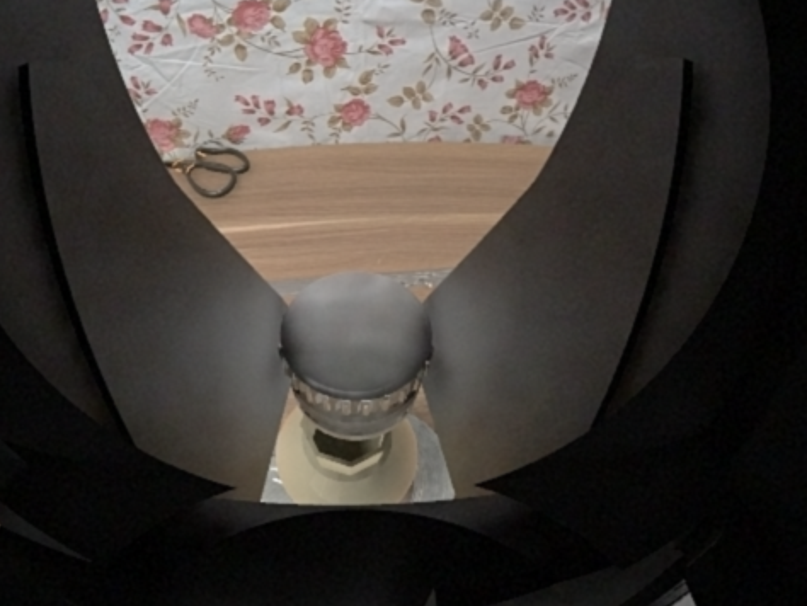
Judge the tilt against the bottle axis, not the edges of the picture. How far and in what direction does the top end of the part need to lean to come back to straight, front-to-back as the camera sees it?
5° toward the camera
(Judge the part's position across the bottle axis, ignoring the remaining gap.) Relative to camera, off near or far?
Far
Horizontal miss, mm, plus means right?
2.4 mm
